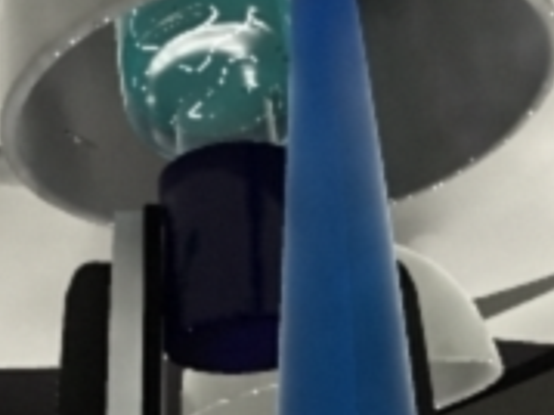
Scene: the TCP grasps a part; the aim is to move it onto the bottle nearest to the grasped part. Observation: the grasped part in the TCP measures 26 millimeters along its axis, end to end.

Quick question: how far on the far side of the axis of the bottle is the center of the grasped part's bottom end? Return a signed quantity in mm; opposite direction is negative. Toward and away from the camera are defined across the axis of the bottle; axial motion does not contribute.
-2
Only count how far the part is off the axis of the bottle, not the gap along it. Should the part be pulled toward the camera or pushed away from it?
pushed
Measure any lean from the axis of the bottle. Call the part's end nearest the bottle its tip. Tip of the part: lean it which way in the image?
Left
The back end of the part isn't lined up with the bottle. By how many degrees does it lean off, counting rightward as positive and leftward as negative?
-2°
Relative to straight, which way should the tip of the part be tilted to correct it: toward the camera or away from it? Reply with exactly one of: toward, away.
toward
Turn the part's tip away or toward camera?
toward
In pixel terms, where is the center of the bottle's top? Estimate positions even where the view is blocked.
(222, 112)
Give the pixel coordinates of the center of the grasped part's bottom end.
(233, 180)
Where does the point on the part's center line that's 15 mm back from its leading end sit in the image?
(242, 272)
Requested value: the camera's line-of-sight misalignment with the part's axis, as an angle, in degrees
60
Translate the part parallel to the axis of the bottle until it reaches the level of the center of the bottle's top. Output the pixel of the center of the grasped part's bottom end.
(222, 106)
